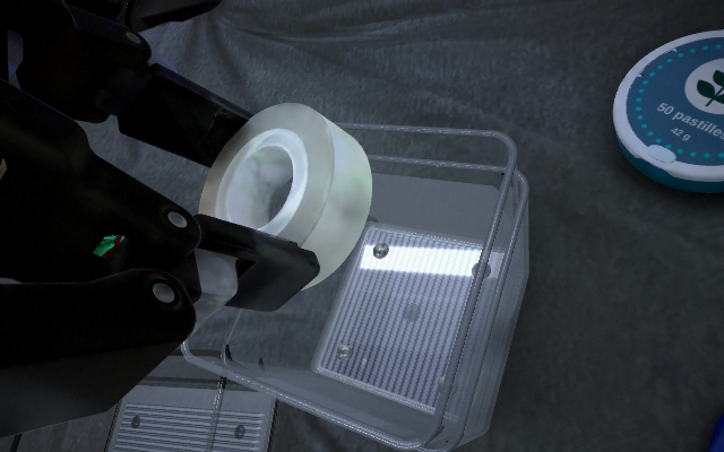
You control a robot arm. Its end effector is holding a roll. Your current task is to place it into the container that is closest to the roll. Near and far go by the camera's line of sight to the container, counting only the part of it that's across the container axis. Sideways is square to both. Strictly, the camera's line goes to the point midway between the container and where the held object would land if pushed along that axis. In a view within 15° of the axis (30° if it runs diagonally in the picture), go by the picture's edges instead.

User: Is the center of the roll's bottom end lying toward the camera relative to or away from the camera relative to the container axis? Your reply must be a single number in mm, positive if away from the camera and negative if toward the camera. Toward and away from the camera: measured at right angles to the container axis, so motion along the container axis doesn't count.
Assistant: +7
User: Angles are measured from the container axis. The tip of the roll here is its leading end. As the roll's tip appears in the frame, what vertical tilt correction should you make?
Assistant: Tip tilted down
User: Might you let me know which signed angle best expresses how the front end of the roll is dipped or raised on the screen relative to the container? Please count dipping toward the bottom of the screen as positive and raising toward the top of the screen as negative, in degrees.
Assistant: -11°
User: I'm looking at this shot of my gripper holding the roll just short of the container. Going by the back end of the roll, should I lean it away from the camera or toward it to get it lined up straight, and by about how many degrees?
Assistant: Toward the camera, 4°
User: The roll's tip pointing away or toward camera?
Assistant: toward
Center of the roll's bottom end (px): [302, 207]
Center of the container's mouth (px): [336, 250]
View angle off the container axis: 37°
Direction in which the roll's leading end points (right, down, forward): [0.58, 0.29, 0.76]
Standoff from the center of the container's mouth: 18 mm
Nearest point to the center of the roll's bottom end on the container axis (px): [308, 227]
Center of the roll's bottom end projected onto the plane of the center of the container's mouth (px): [329, 231]
